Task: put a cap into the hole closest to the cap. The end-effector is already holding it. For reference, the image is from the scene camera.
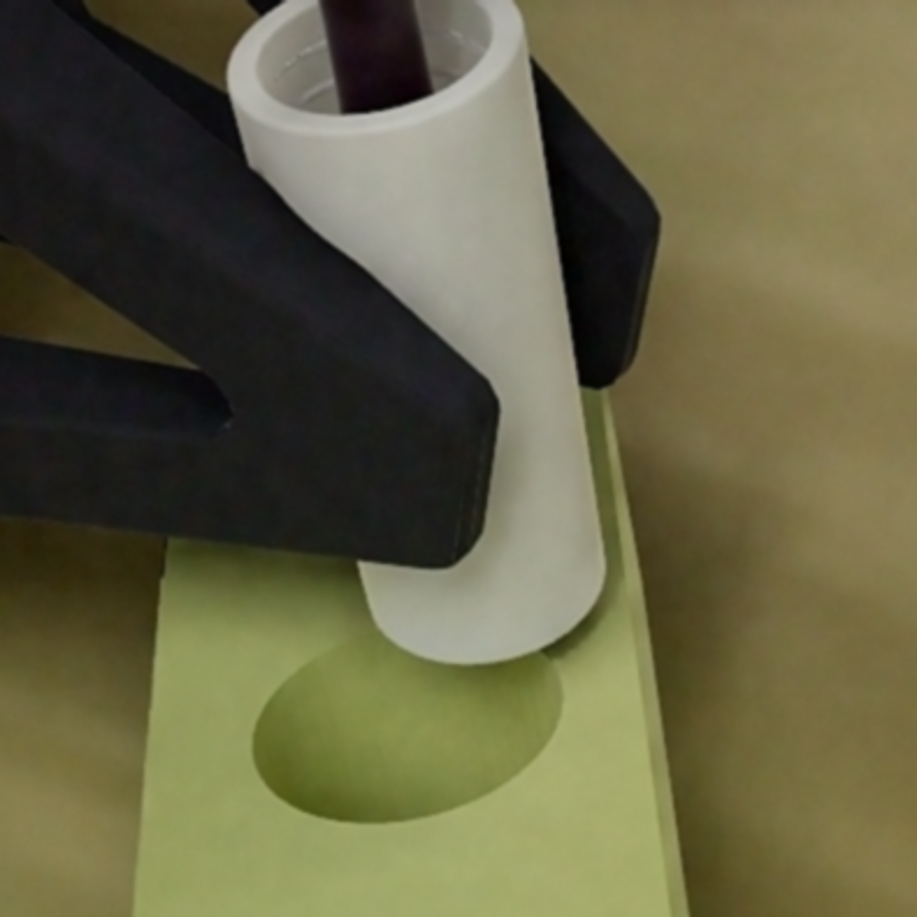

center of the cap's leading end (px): (487, 584)
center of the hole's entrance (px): (406, 718)
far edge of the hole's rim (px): (387, 628)
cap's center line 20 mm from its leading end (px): (436, 341)
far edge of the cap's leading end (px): (468, 510)
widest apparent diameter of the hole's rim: 316 px
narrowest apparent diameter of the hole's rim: 191 px
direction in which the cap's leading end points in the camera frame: [0.16, 0.70, 0.69]
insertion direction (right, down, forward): [0.19, 0.76, 0.62]
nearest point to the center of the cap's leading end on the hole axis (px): (398, 684)
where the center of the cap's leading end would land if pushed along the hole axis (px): (494, 617)
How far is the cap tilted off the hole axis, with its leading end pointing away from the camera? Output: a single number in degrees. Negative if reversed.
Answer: 6
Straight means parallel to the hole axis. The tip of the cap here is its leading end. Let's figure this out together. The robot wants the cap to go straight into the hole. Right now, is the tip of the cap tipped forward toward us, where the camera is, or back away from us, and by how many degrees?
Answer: Back away from us, 6 degrees.
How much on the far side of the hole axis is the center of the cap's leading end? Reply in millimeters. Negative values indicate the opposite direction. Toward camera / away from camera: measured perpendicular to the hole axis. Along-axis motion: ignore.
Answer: 8
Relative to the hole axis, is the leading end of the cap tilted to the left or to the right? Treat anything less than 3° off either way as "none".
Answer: none
